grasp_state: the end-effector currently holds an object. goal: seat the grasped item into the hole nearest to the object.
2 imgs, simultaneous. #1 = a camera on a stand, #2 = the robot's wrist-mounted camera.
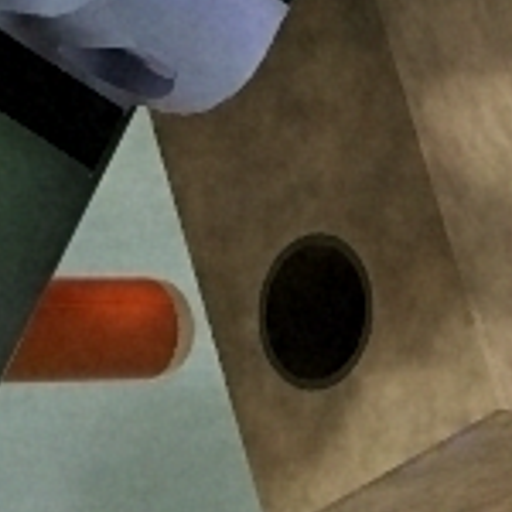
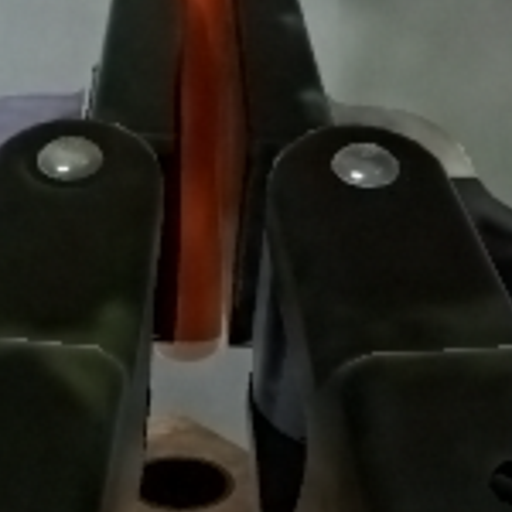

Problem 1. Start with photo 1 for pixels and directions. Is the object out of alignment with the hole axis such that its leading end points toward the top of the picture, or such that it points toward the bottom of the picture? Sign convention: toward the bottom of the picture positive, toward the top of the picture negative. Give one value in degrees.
-4

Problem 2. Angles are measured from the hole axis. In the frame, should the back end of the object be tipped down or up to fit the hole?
up

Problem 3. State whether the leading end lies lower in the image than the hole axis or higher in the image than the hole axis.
lower

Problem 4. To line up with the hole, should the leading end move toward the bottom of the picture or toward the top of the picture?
up

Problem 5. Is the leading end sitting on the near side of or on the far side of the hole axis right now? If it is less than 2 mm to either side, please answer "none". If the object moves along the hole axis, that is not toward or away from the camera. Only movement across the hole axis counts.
none
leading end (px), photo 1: [166, 328]
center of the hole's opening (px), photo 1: [314, 312]
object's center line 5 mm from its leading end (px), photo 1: [120, 329]
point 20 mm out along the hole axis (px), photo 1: [142, 297]
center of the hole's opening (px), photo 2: [179, 482]
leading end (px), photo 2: [185, 351]
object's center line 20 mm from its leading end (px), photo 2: [194, 184]
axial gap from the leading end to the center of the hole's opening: 16.7 mm
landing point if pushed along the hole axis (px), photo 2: [178, 472]
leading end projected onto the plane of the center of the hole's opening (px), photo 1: [310, 339]
